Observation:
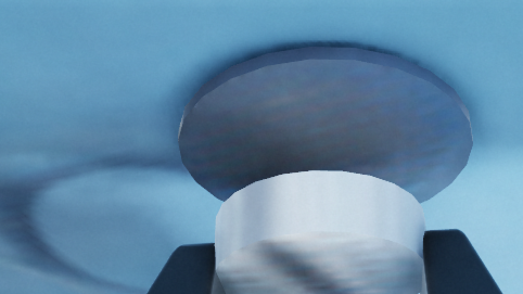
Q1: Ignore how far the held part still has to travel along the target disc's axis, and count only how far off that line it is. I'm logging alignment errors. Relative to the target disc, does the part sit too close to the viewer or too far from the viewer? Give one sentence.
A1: It sits too close to the viewer.
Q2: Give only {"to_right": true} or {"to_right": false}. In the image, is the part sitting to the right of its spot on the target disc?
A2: {"to_right": false}
